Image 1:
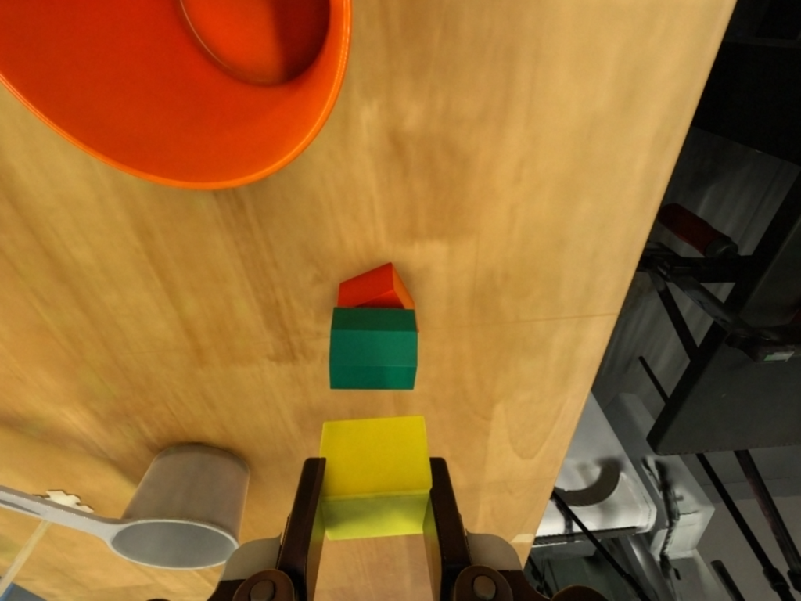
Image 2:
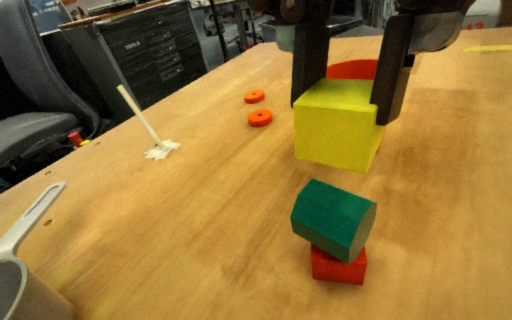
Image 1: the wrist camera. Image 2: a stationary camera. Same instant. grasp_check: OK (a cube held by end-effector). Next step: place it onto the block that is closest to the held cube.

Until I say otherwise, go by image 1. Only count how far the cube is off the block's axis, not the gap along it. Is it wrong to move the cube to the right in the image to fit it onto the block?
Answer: Yes
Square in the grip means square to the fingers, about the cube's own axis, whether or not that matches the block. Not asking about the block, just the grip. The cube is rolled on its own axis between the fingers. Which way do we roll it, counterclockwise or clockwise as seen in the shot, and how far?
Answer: Clockwise, 6°
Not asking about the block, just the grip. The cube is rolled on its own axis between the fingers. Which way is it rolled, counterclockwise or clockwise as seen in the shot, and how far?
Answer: Counterclockwise, 6°
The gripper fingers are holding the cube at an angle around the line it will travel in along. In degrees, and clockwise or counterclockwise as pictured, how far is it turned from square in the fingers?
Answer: 6 degrees, counterclockwise
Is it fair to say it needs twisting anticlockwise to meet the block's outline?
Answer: No
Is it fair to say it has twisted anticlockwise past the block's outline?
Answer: Yes
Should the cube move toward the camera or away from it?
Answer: away
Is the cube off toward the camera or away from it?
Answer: toward
